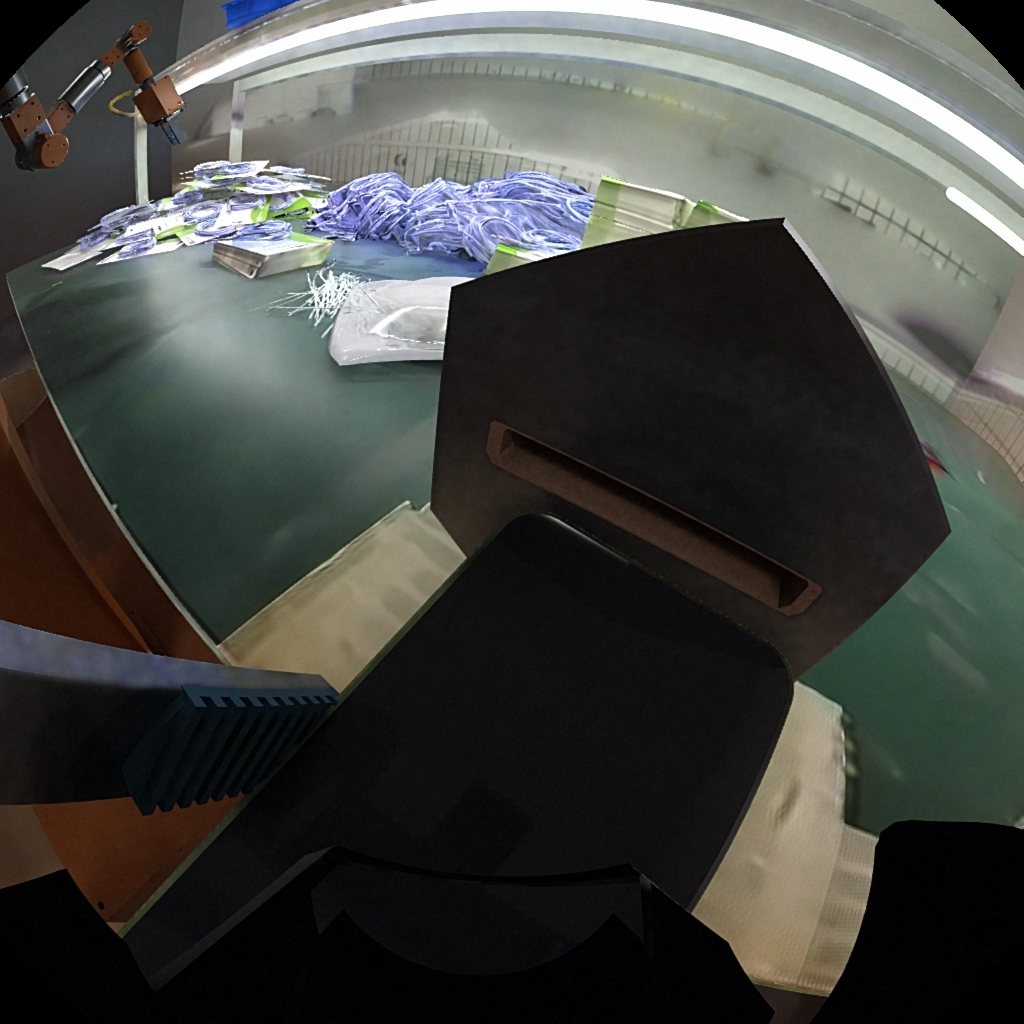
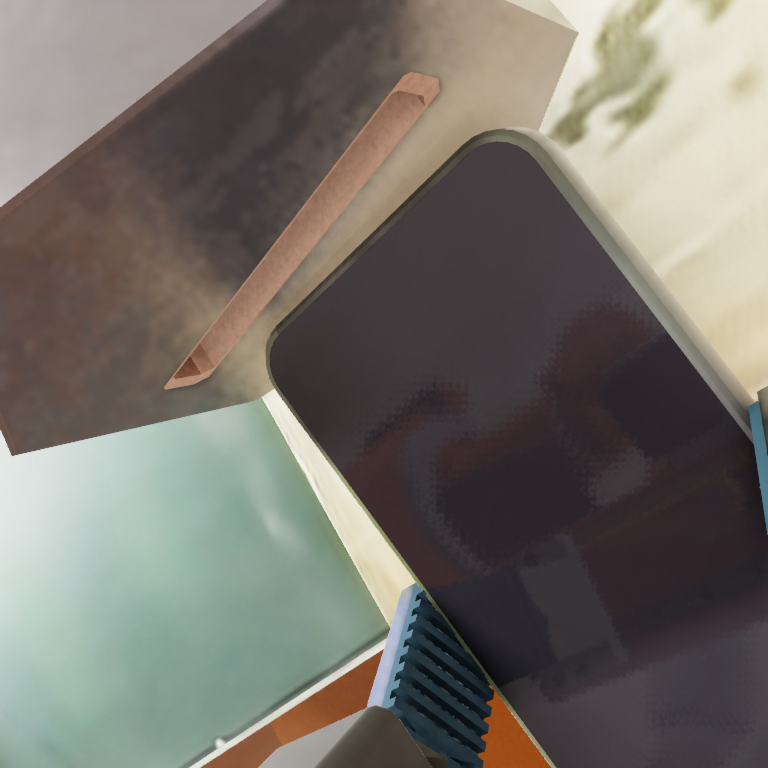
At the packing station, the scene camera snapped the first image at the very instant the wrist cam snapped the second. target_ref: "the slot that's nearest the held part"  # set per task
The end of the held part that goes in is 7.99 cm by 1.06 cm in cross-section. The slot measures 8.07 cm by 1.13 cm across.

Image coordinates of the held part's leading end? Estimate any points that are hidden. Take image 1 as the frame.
(662, 588)
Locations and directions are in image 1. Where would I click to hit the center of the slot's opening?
(651, 520)
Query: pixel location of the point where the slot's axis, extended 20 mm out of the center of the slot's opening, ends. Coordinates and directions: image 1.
(625, 577)
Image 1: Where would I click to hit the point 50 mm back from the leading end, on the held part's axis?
(544, 771)
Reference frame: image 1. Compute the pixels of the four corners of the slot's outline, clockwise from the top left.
(504, 427), (811, 583), (784, 611), (497, 463)
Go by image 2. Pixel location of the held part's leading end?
(370, 240)
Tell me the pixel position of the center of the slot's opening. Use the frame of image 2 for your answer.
(288, 253)
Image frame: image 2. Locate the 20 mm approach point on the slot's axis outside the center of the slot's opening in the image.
(343, 332)
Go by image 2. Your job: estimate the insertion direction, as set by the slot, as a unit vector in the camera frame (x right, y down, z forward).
[-0.55, -0.79, 0.26]
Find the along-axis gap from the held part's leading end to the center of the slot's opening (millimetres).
5.8 mm
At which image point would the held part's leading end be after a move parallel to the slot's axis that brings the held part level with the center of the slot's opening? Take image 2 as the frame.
(354, 218)
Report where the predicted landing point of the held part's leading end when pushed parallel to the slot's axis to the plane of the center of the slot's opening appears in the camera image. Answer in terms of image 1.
(668, 572)
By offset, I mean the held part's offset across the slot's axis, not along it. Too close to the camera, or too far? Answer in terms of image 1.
Too far.
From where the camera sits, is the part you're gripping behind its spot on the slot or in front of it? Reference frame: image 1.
Behind
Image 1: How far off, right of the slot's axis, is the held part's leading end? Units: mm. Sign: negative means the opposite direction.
8.4
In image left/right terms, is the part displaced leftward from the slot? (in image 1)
No
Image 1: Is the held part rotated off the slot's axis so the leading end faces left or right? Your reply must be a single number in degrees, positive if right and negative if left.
7
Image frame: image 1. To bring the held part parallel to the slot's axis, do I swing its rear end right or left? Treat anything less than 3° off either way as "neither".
right
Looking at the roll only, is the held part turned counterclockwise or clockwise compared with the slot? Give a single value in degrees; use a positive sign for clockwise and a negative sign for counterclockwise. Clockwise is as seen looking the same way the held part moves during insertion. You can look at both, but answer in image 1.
-1
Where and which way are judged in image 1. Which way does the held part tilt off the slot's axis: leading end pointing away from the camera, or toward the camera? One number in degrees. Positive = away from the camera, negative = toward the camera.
-10
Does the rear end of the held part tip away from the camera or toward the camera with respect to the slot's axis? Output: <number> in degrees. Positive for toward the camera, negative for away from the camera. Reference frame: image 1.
-10
